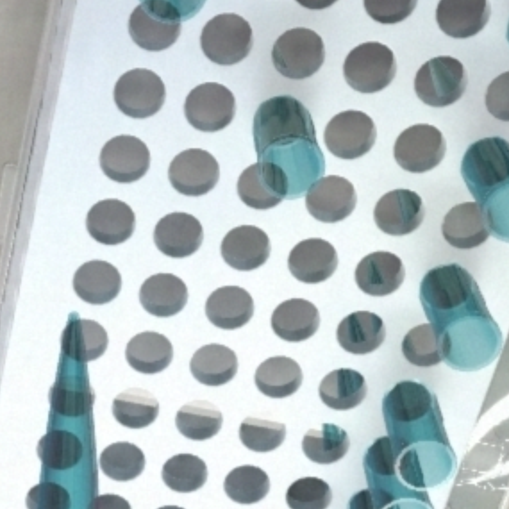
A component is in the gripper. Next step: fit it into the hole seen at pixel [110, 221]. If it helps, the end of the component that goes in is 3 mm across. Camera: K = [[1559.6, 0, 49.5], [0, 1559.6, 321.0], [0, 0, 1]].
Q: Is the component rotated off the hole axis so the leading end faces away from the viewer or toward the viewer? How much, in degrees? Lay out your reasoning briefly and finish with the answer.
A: If it were straight, the component would be seen about 27° from end-on
It's seen about 28° from end-on
Its back end leans 28 - 27 = 1° away from the viewer, so its leading end points toward the viewer
So: 1 deg toward
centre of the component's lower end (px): x=74, y=316
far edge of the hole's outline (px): x=109, y=244
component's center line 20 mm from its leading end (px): x=71, y=392
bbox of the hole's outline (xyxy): [86, 199, 135, 244]
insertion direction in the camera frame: [0.05, -0.46, 0.89]
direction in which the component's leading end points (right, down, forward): [0.03, -0.47, 0.88]
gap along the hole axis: 32.3 mm
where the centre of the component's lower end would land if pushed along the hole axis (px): x=82, y=219
